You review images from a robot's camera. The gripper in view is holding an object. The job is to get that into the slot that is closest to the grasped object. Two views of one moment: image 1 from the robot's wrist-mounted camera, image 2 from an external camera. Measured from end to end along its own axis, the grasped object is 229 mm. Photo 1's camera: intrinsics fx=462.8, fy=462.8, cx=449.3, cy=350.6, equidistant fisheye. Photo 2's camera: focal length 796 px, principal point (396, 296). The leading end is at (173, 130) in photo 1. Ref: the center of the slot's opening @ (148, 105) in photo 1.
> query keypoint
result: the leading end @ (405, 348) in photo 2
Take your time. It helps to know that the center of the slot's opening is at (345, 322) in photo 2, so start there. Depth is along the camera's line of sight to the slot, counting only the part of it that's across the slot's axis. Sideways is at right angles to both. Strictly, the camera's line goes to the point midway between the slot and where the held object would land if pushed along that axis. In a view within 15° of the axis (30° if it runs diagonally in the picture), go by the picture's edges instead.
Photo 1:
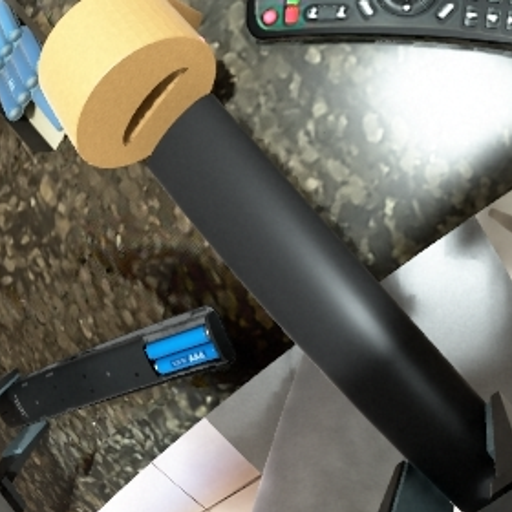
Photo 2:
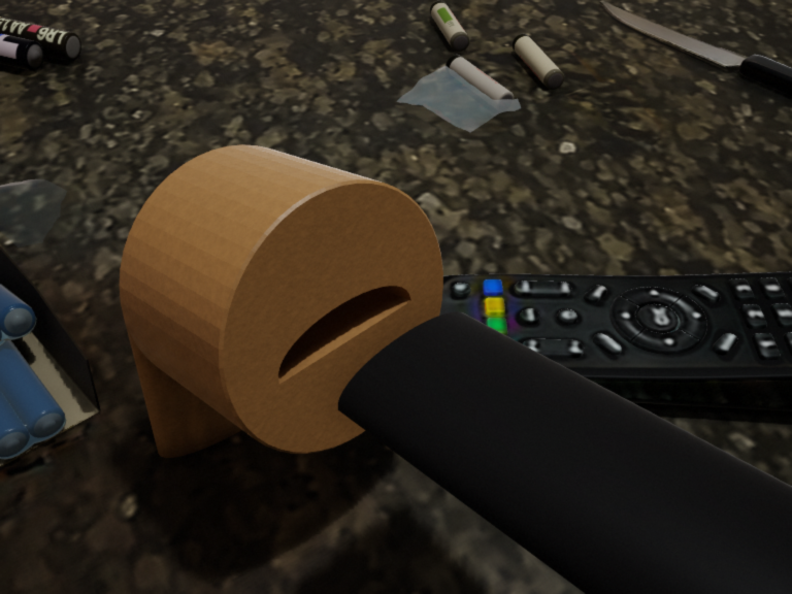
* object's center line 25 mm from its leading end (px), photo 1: (209, 175)
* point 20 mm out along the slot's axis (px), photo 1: (172, 136)
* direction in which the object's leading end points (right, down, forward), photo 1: [-0.64, -0.73, -0.23]
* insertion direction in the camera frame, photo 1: [-0.65, -0.74, -0.15]
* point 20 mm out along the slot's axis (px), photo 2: (407, 353)
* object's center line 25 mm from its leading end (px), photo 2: (495, 402)
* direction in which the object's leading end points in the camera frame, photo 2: [-0.68, -0.37, 0.64]
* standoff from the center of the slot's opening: 17.9 mm
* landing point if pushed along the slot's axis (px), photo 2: (351, 321)
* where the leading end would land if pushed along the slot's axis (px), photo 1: (151, 103)
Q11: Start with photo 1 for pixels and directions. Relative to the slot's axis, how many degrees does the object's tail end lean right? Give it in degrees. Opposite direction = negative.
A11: 0
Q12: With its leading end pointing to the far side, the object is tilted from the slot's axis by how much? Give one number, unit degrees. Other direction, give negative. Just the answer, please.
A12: -4
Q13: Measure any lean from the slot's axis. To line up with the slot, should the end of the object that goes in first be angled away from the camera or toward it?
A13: away
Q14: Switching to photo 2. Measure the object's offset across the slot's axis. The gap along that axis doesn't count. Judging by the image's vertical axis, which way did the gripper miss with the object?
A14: Up
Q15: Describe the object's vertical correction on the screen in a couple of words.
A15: Move it down
